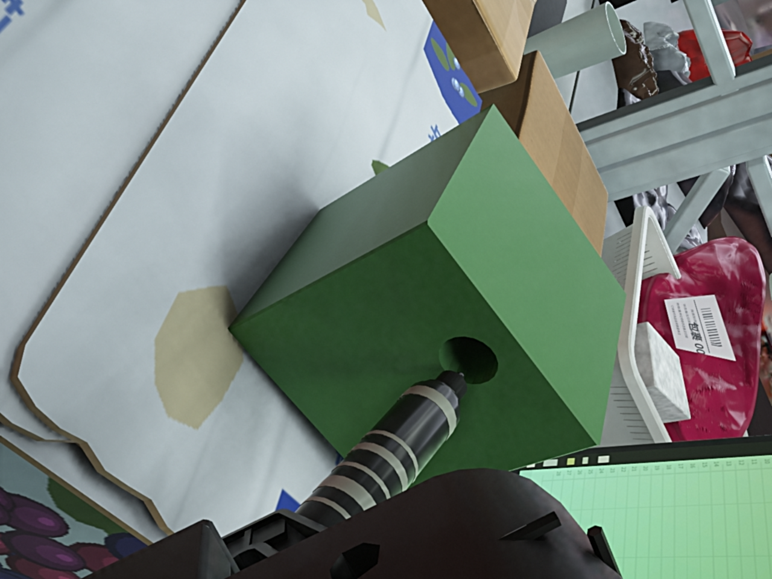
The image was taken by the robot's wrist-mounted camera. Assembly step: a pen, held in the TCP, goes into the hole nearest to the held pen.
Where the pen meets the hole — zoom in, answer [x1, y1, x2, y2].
[310, 260, 580, 530]
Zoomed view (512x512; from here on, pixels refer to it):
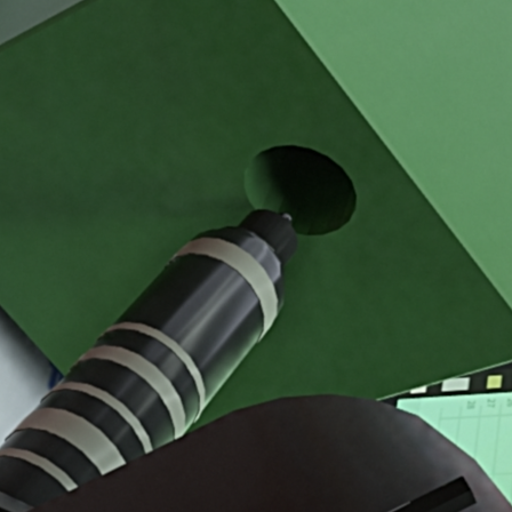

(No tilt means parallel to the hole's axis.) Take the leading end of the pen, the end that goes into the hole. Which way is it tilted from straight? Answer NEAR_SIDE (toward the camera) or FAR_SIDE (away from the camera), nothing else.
FAR_SIDE

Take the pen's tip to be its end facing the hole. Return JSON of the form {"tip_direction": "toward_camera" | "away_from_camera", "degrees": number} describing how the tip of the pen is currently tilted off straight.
{"tip_direction": "away_from_camera", "degrees": 2}

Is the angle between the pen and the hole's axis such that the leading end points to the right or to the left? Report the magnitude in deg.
13 degrees right

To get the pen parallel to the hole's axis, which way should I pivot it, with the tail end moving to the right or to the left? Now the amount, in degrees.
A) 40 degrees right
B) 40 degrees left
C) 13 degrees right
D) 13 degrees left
C

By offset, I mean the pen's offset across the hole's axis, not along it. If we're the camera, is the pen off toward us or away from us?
away from us

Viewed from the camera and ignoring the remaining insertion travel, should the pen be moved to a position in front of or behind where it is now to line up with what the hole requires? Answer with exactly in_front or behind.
in_front
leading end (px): [286, 216]
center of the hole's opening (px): [299, 191]
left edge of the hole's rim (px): [245, 169]
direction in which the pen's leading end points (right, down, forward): [0.51, -0.44, 0.74]
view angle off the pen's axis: 43 degrees
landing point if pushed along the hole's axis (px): [290, 205]
